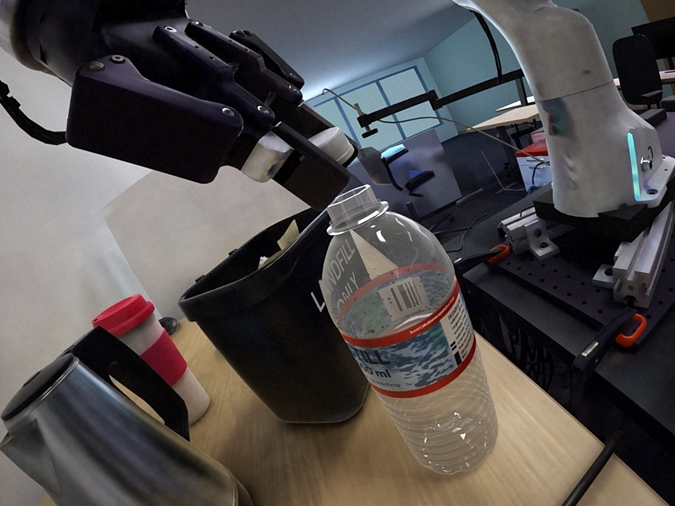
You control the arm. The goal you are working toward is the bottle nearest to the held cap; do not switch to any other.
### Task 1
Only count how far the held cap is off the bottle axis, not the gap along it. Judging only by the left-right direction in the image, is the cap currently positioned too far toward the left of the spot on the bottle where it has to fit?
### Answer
Yes
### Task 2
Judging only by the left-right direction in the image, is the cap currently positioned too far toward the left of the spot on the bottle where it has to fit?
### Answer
Yes
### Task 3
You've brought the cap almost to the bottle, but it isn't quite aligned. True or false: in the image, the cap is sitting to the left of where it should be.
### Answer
True
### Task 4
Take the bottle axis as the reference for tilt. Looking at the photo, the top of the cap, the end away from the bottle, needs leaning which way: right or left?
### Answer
right
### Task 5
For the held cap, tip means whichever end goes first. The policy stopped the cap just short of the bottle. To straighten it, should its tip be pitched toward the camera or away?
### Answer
Its tip should be pitched toward the camera.
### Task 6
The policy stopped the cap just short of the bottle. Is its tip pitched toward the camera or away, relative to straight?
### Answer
Its tip is pitched away from the camera.
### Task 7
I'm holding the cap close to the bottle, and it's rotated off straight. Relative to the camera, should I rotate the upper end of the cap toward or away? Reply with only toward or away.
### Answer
away
